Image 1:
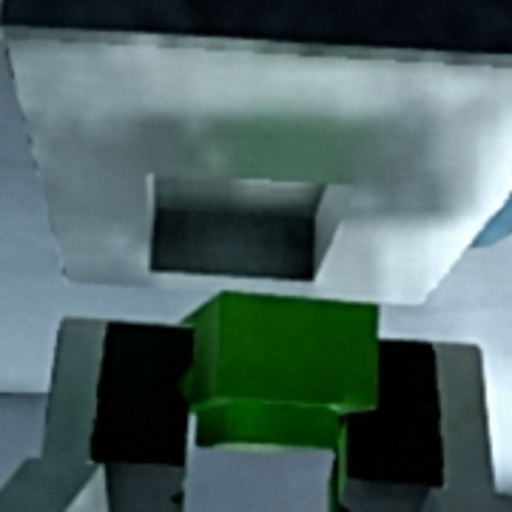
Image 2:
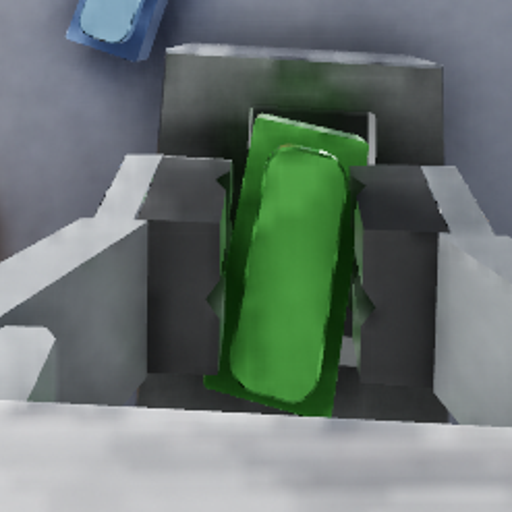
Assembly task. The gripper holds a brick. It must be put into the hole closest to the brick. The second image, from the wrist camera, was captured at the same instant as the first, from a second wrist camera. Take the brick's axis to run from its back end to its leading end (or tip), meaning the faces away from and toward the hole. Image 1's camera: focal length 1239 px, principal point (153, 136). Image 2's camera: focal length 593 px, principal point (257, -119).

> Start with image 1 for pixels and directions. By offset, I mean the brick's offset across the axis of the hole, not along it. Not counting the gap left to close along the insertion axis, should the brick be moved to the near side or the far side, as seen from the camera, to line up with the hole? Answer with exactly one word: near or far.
near
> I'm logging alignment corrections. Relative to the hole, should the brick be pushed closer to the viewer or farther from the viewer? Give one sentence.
It should be pushed closer to the viewer.
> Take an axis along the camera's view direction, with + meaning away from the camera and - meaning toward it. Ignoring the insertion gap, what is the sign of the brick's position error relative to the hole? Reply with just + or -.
+
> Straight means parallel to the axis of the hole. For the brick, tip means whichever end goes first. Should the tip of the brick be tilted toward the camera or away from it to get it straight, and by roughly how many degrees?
Away from the camera, 6.0°
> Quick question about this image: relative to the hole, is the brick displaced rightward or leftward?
It's displaced rightward.
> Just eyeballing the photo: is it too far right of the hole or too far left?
It's too far right.
